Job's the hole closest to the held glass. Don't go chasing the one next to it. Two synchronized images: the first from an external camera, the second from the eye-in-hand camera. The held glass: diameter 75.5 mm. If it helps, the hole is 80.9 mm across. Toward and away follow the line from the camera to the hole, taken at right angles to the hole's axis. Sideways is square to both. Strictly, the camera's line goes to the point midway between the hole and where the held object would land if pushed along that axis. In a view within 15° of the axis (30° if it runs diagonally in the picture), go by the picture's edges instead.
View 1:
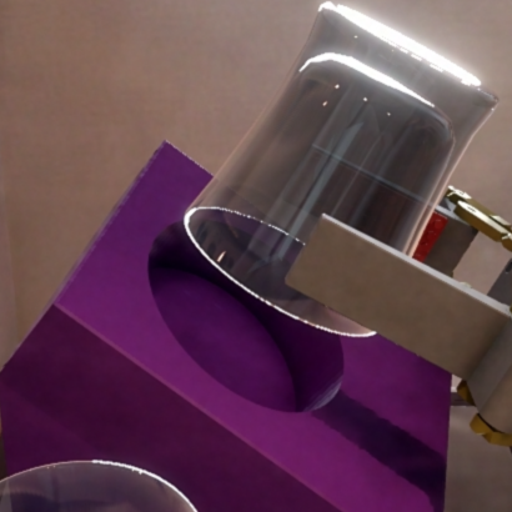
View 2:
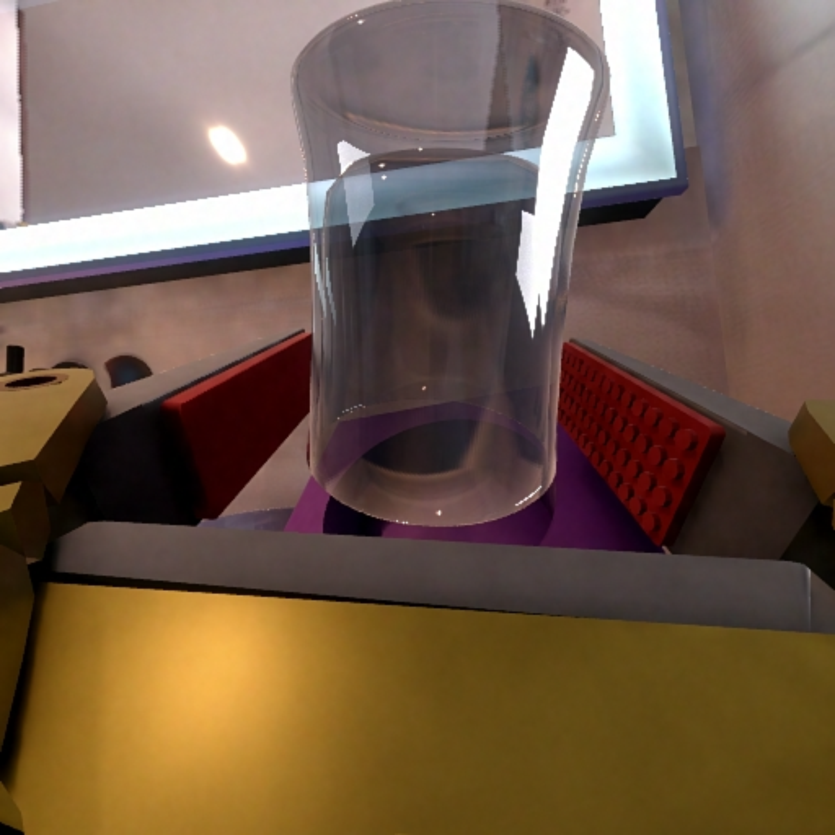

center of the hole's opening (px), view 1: [249, 309]
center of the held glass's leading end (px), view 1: [283, 267]
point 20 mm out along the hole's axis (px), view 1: [283, 273]
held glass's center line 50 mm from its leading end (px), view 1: [357, 140]
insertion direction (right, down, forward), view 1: [-0.54, 0.66, 0.53]
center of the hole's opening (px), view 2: [432, 486]
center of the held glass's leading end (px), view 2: [430, 442]
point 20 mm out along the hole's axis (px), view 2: [417, 443]
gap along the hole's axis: 19.2 mm
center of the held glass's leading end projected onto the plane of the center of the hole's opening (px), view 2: [443, 484]
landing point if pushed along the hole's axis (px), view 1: [250, 302]

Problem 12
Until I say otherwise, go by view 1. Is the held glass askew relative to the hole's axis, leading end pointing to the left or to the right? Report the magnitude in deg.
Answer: right, 13°

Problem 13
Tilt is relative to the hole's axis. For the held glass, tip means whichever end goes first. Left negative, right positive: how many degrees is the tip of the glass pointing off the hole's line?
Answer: 13°

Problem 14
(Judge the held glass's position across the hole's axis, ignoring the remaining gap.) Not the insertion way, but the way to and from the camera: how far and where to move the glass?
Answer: 3.7 mm closer to the camera

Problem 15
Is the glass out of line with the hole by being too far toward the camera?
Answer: No

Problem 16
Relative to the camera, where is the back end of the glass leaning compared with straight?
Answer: Away from the camera

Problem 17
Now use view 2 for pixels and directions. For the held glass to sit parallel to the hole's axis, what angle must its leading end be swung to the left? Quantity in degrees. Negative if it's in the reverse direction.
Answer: -17

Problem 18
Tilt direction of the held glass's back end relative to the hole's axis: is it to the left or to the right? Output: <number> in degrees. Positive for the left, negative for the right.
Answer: -17
